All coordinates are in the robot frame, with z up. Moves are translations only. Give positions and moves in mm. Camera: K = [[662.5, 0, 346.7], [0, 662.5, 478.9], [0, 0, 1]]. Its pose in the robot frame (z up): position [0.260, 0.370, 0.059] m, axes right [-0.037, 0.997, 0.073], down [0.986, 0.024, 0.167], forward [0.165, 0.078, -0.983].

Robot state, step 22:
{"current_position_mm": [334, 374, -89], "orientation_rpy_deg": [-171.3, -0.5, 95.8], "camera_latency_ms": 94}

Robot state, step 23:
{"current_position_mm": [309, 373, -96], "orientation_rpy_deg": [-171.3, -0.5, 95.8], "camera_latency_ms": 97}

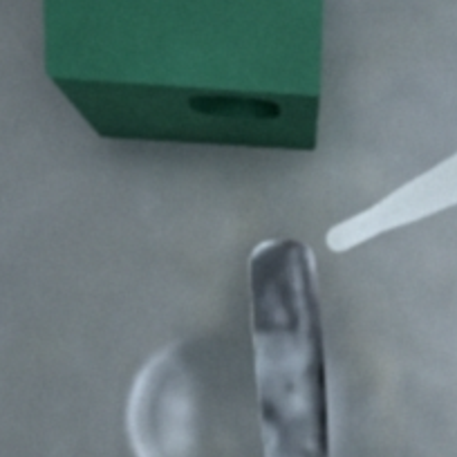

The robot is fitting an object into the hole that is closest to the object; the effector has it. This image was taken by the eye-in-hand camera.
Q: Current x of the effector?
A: 309

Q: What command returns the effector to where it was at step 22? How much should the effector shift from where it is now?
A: [25, 1, 7]
